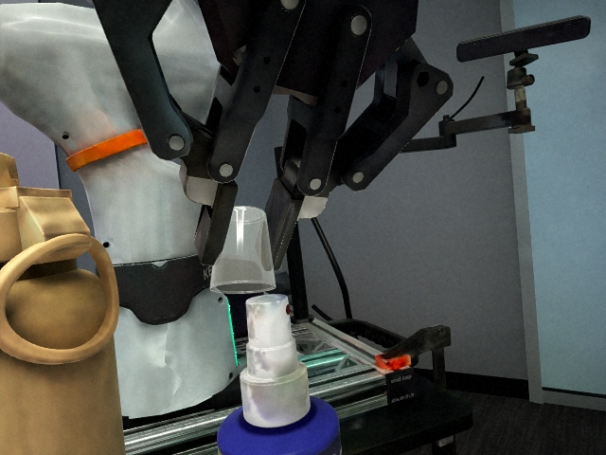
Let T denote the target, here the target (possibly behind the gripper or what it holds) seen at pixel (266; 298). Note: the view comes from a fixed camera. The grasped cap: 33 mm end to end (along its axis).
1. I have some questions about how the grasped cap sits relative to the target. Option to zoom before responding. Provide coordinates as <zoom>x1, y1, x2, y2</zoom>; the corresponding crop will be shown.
<zoom>170, 170, 320, 320</zoom>
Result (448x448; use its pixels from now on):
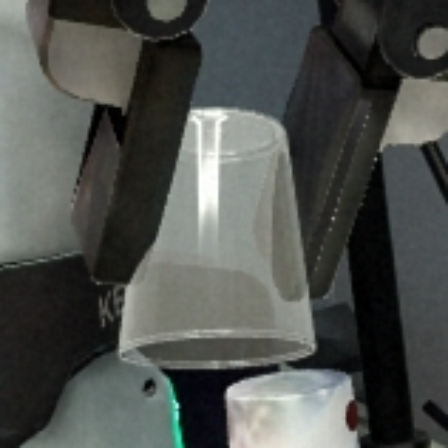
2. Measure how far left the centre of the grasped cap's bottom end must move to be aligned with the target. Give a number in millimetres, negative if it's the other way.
-9.3
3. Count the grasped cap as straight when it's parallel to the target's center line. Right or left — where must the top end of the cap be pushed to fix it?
It must be pushed to the left.
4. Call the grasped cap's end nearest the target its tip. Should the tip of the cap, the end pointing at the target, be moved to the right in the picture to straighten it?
Yes
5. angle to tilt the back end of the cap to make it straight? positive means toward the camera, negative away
+19.0°
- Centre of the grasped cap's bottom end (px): (218, 353)
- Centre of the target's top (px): (288, 382)
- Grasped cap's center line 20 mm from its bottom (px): (216, 216)
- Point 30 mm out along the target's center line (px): (269, 167)
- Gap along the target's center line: 4.6 mm
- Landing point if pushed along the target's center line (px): (221, 386)
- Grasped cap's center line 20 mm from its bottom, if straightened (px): (205, 211)
